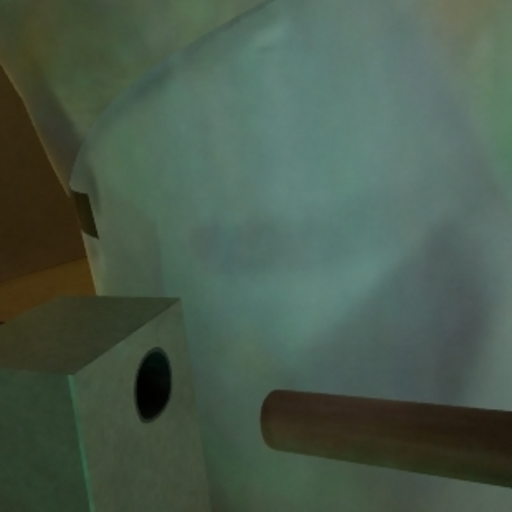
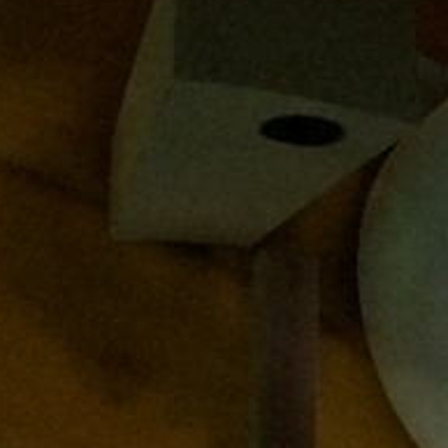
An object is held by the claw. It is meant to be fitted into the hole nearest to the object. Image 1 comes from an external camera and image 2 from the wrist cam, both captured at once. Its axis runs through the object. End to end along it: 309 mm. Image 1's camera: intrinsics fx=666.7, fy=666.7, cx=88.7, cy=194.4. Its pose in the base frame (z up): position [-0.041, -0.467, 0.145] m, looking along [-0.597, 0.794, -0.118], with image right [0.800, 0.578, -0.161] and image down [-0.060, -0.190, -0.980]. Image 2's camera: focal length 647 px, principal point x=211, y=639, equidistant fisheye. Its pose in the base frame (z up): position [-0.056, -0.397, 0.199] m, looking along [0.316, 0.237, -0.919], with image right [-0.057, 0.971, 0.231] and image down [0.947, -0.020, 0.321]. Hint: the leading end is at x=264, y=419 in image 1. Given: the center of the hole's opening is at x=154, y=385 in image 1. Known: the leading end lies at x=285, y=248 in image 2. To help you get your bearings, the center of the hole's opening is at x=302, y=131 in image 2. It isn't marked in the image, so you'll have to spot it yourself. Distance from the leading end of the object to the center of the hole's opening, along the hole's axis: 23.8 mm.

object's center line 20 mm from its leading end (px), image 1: x=380, y=431
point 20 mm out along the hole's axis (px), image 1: x=246, y=395
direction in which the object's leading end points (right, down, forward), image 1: [-0.83, 0.08, 0.55]
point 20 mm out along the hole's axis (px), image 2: x=302, y=226
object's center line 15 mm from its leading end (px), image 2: x=286, y=325
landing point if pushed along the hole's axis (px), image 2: x=286, y=136
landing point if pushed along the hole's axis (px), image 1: x=152, y=405
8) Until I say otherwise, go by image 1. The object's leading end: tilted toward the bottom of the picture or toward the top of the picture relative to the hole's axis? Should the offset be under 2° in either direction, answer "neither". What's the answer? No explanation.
neither
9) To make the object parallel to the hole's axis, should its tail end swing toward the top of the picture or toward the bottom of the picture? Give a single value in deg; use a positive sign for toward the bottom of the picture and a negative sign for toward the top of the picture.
1
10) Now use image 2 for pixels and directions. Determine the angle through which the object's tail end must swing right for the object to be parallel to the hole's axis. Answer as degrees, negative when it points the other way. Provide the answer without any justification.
-1
